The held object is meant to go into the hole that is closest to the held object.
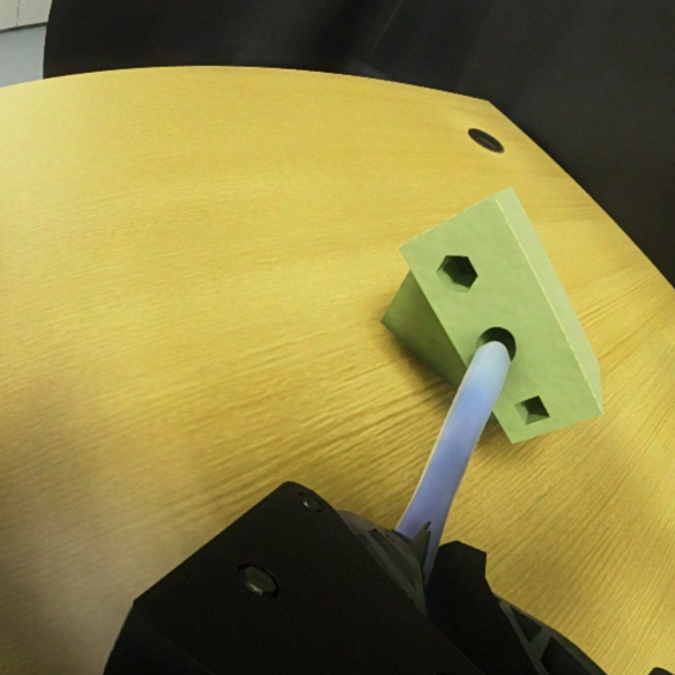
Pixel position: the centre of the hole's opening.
[496, 346]
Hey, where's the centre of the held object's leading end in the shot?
[495, 353]
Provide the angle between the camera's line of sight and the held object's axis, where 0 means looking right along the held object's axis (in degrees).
35
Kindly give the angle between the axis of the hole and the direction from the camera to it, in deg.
27
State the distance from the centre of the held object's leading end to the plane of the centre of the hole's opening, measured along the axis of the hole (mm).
1
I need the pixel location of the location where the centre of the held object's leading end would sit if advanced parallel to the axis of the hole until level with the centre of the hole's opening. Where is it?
[495, 351]
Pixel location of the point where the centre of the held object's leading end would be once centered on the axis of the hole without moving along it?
[495, 347]
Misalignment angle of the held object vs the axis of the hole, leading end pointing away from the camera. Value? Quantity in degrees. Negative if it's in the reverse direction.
-8
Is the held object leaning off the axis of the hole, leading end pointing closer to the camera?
yes
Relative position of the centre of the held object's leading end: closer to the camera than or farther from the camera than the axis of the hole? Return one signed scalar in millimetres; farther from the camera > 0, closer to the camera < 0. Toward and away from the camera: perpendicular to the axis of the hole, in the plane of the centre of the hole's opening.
2
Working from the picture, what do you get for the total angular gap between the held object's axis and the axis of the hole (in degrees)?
8
